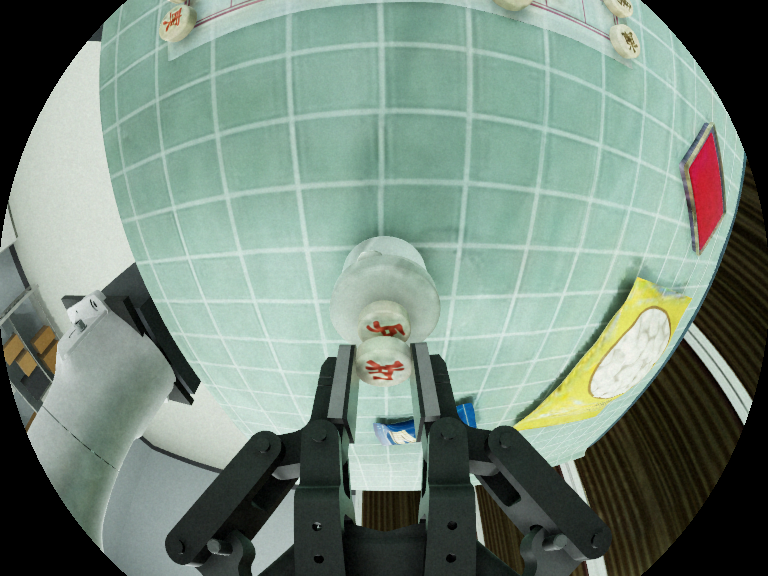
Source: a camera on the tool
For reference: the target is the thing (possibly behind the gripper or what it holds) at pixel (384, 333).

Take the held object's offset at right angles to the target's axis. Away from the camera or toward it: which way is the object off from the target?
away
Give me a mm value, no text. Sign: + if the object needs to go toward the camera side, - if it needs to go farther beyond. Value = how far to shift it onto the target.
4.5
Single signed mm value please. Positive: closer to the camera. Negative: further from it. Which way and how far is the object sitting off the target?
-4.5
